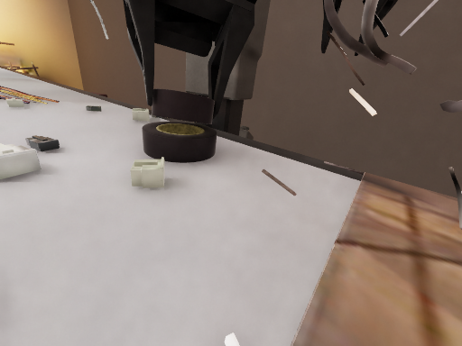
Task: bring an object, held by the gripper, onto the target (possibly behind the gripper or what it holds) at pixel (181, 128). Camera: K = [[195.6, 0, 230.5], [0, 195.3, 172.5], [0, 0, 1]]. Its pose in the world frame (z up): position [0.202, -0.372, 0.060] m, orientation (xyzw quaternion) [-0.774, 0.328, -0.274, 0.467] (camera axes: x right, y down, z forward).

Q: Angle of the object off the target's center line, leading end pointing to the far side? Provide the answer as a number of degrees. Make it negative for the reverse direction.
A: -10

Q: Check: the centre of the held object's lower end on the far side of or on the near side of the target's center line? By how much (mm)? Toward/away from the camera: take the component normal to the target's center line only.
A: Hard to tell from this view: somewhere between 13.0 mm to the near side and 3.0 mm to the far side. I'd look again from closer, or from another side.

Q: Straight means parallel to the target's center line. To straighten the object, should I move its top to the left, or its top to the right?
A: Top to the left

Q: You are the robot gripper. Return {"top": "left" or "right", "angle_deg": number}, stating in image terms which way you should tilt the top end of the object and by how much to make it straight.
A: {"top": "left", "angle_deg": 4}

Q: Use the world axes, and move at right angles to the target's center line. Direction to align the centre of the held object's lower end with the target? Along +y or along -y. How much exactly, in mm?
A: +y, 3.2 mm

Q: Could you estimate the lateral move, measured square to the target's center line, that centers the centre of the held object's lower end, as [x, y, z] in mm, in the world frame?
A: [1.0, 3.2, 0.0]

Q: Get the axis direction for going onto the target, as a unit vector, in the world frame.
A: [0.00, 0.00, -1.00]
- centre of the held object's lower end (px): [182, 120]
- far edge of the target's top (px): [181, 121]
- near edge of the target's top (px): [180, 138]
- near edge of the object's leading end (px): [183, 120]
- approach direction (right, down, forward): [-0.12, 0.90, 0.41]
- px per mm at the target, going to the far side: 0.3
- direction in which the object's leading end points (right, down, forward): [-0.15, 0.96, 0.23]
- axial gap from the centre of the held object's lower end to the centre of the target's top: 7.8 mm
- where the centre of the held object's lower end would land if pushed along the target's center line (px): [182, 129]
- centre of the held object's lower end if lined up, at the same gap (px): [181, 119]
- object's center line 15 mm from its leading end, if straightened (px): [183, 100]
